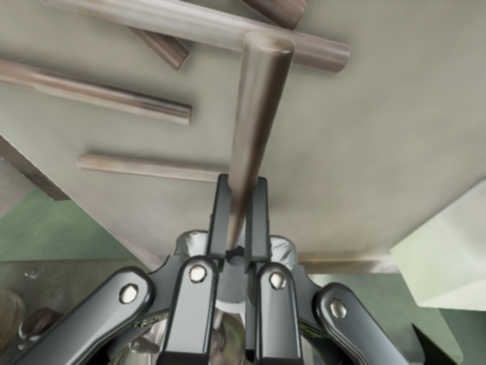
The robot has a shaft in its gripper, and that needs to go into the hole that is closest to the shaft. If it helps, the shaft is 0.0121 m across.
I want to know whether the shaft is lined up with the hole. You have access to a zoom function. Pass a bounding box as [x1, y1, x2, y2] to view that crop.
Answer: [180, 200, 280, 300]
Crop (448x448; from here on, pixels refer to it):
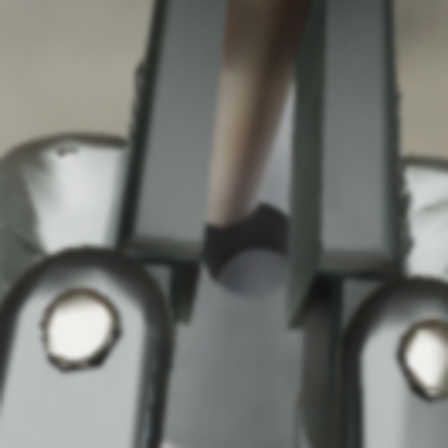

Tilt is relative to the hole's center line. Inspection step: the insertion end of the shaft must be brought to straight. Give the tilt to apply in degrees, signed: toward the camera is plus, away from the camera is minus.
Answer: 10°

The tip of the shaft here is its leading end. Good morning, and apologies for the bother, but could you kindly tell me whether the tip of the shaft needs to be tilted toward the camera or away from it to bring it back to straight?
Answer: Toward

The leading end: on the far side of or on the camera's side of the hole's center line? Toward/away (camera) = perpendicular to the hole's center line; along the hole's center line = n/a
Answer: Far side

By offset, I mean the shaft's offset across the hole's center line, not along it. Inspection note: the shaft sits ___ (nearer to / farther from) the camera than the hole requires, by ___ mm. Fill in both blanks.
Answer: Farther from, 4.9 mm

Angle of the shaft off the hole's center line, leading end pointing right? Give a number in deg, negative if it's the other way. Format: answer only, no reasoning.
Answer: -8

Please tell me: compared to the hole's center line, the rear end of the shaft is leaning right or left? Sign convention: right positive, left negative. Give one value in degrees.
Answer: +8
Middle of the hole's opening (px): x=250, y=246
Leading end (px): x=221, y=190
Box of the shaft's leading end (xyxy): [183, 154, 259, 228]
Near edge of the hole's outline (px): x=259, y=294
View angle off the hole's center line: 26°
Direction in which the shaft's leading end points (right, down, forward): [-0.13, 0.60, 0.79]
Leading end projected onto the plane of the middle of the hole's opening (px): x=227, y=222
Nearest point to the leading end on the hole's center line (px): x=245, y=215
